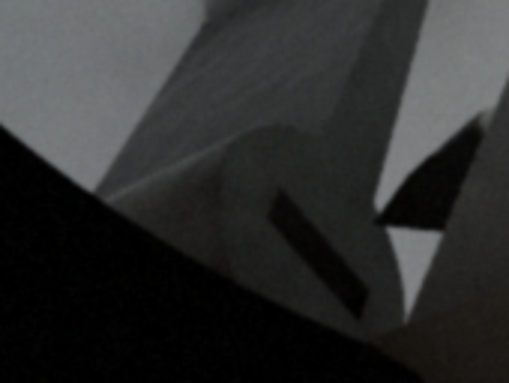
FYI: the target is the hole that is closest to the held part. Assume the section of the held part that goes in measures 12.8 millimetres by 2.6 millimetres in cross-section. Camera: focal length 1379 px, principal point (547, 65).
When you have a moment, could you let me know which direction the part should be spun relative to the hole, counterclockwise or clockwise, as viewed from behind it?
Counterclockwise
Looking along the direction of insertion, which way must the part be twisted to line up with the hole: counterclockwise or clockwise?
counterclockwise
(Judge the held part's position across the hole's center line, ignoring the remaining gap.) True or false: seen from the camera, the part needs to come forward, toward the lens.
True
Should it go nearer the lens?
Yes
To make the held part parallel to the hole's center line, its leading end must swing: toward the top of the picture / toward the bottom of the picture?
down
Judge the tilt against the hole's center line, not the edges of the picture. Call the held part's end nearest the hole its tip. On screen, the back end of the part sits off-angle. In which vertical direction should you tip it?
Up
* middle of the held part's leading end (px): (371, 224)
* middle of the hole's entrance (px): (320, 255)
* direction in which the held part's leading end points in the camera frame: [-0.83, 0.35, 0.43]
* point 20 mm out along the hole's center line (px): (489, 179)
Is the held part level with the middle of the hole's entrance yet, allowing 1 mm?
no
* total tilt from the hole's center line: 5°
